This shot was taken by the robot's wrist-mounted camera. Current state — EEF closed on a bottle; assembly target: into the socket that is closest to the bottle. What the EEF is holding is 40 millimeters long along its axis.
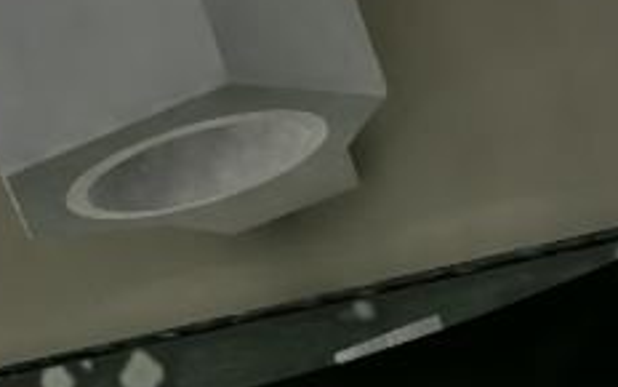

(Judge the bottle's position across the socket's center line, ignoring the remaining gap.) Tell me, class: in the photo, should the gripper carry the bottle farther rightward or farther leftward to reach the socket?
It should carry it farther leftward.
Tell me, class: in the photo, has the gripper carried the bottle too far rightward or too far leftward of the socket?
It has carried it too far rightward.
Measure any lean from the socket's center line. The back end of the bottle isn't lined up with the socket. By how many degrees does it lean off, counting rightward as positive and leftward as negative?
+2°
